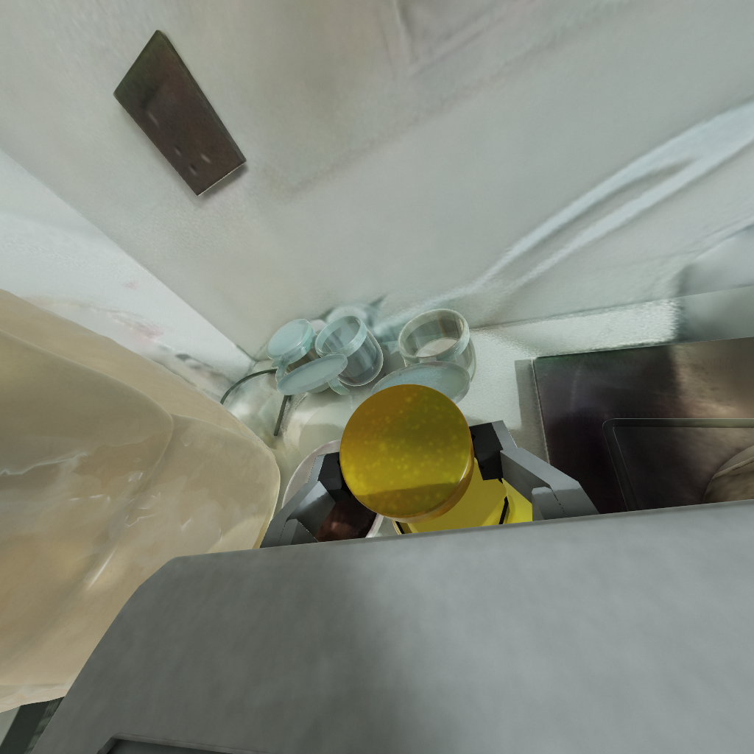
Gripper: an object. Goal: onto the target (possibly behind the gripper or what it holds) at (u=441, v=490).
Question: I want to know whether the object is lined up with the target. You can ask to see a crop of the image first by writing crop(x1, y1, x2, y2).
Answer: crop(260, 350, 530, 620)
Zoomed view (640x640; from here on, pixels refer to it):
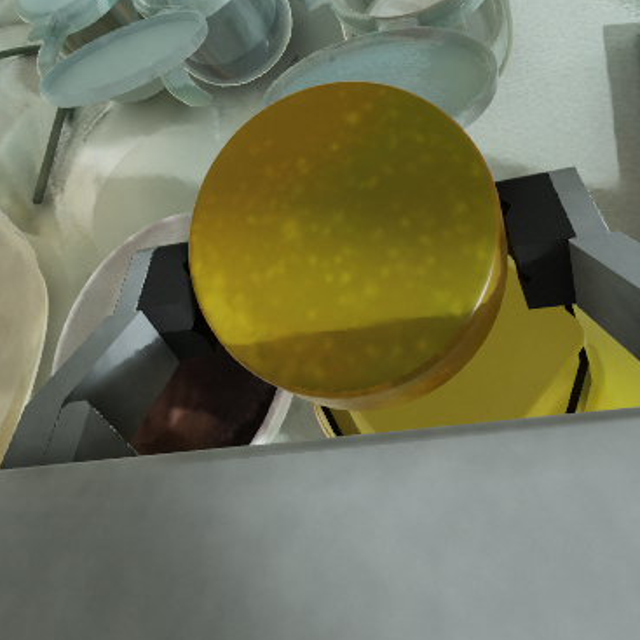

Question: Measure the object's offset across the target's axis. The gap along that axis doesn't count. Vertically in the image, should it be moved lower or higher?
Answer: Lower

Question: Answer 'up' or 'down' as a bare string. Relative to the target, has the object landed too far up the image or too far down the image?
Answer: up

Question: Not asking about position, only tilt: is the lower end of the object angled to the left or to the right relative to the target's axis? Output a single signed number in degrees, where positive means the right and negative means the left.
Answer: -4

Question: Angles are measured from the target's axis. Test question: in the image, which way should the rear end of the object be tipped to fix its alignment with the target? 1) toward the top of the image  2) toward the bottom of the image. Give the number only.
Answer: 1
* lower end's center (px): (354, 246)
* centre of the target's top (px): (430, 332)
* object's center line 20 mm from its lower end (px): (330, 214)
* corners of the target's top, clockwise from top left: (422, 194), (596, 331), (441, 520), (293, 334)
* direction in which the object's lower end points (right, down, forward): [0.34, 0.54, 0.77]
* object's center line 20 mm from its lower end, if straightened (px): (322, 208)
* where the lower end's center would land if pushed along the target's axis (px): (365, 258)
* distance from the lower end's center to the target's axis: 2.10 cm
